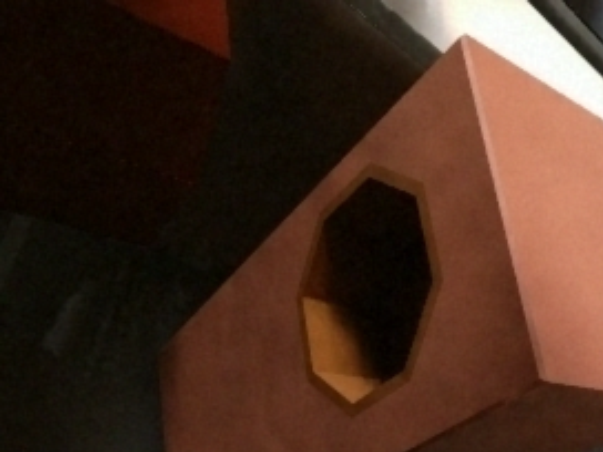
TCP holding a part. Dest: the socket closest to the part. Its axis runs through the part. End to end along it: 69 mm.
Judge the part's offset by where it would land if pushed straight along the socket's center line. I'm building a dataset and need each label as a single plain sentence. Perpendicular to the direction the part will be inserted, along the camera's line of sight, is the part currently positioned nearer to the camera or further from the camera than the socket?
It is positioned nearer to the camera.

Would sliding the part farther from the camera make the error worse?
No

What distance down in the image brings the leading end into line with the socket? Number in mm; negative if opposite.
15.3

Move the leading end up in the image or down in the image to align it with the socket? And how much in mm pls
down, 15.3 mm

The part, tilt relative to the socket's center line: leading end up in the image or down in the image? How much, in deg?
down, 1°

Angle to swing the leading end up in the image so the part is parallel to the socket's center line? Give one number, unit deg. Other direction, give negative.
1
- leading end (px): (170, 105)
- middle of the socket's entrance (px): (360, 289)
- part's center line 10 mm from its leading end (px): (62, 63)

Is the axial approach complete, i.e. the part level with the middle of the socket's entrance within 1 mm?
no
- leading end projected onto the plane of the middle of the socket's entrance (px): (399, 189)
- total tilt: 1°
